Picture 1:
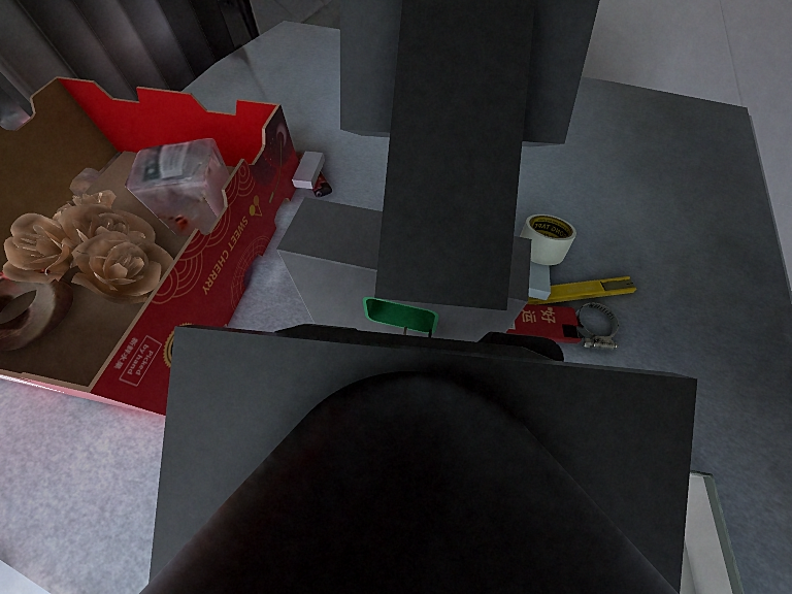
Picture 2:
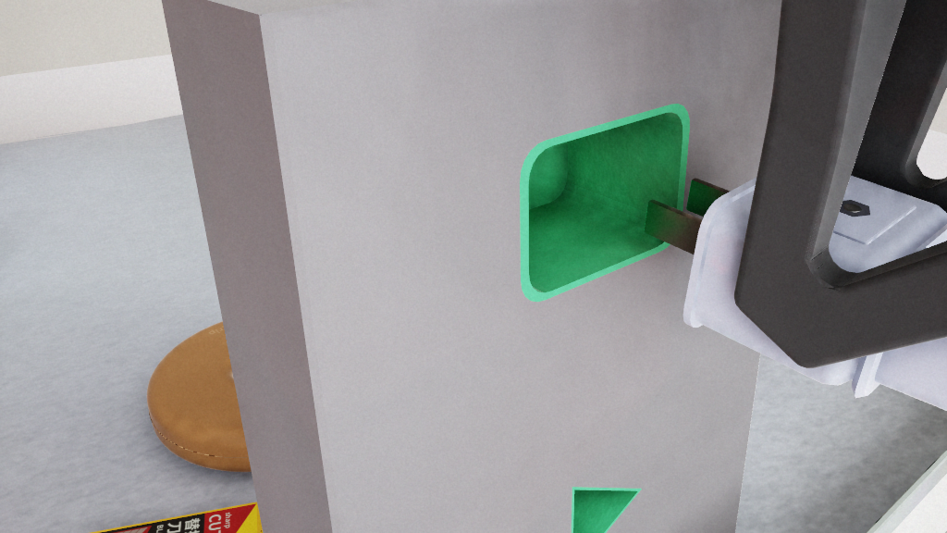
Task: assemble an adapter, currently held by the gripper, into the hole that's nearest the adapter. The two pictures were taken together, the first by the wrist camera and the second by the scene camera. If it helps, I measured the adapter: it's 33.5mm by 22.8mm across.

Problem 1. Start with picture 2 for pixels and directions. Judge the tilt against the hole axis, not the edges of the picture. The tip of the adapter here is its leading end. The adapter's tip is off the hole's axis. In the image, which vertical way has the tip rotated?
Up
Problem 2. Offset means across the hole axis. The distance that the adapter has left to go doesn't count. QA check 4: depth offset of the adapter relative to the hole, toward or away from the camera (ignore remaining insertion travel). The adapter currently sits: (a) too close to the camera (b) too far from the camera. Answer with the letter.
b
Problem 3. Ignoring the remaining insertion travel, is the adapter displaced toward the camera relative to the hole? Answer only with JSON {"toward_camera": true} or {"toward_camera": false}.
{"toward_camera": false}
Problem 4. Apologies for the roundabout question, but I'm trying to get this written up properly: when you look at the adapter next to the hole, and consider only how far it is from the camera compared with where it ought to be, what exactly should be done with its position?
Move it closer to the camera
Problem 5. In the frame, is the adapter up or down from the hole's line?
It's up from the line in the frame.
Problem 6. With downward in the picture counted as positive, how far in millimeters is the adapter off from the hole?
-3.1 mm
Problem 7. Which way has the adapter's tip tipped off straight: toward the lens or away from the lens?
Toward the lens, by 8.6°.
